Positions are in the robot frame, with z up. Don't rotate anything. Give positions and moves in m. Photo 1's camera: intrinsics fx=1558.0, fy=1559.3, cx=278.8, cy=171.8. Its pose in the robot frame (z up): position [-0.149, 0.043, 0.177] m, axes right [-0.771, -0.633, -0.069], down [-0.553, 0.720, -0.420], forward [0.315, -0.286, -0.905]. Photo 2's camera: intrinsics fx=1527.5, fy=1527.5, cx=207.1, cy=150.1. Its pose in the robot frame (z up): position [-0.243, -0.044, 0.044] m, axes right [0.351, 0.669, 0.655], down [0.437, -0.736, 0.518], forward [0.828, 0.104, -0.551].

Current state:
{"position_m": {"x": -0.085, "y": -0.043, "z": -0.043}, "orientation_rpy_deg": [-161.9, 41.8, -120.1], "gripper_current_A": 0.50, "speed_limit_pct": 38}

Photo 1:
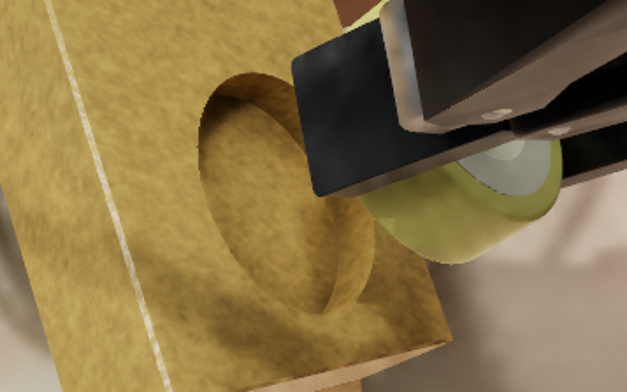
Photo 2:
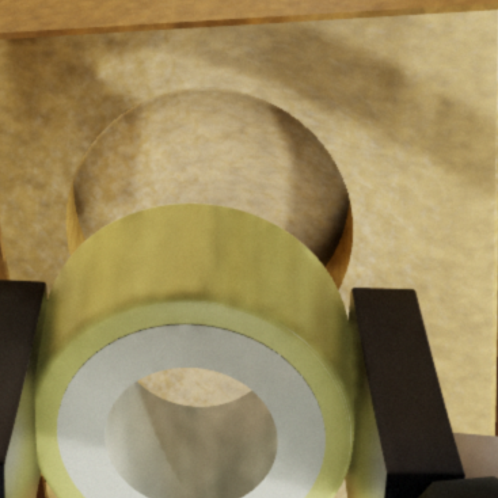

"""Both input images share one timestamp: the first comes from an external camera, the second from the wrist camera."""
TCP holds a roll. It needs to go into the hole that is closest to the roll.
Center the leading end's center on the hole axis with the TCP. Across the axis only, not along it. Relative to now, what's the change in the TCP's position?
{"x": 0.002, "y": -0.001, "z": 0.001}
